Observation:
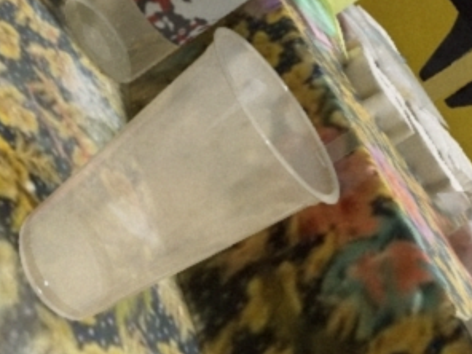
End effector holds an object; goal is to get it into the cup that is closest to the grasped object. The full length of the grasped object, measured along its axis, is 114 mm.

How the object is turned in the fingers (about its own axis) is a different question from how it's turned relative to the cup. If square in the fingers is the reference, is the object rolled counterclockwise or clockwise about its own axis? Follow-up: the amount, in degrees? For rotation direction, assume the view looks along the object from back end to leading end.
Unclear from this view: somewhere between 19 degrees clockwise and 22 degrees counterclockwise. I'd look again from closer, or from another side.

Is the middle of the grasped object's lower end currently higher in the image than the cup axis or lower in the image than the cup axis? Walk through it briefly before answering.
Leading end at [320, 159], cup at [279, 110]
Gap along the axis ≈ 2.5 mm
Pushed straight in, it lands at [315, 163]
Its miss has a component of 63.8 px down in the image
Scale that way ≈ 2.56 px/mm
Offset = 63.8 / 2.56 = 24.9 mm
Answer: Lower

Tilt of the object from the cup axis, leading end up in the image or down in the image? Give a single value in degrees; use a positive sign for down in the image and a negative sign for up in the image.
-1

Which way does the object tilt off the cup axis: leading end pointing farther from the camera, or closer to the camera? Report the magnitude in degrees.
25 degrees farther
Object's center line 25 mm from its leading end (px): [365, 131]
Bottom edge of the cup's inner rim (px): [334, 191]
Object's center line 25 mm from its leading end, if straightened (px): [371, 124]
